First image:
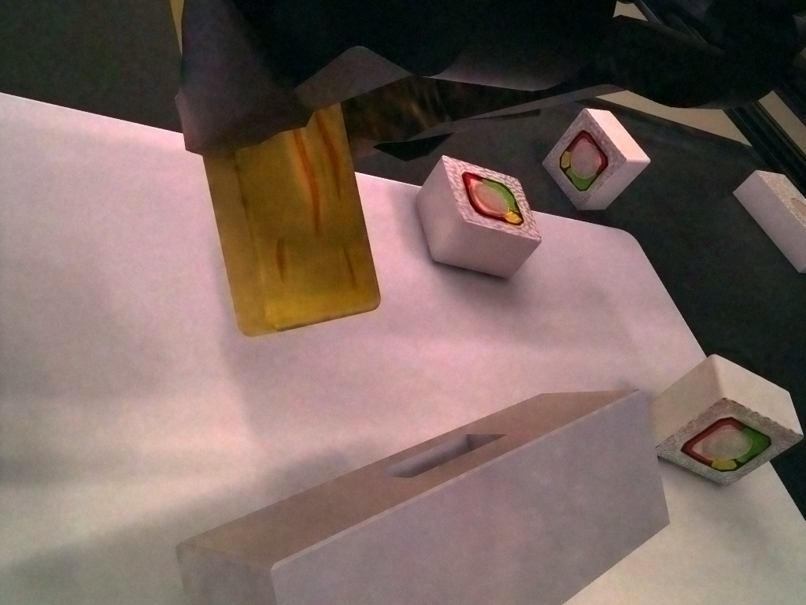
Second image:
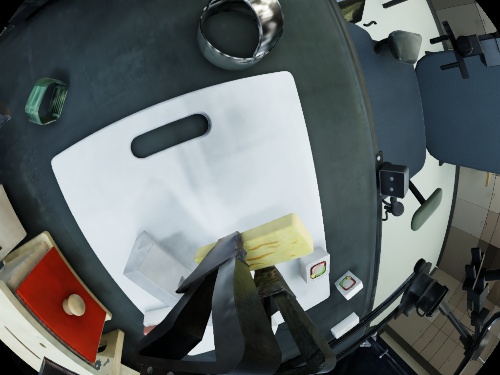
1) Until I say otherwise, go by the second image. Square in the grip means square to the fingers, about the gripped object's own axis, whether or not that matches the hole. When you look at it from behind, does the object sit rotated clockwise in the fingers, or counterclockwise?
clockwise

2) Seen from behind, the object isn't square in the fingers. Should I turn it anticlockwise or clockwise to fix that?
anticlockwise

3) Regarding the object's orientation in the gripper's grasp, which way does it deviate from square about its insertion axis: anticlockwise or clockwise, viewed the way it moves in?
Clockwise

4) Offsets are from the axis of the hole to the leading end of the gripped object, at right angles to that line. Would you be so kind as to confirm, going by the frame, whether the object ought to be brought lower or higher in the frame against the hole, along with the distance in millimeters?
Lower, 18 mm
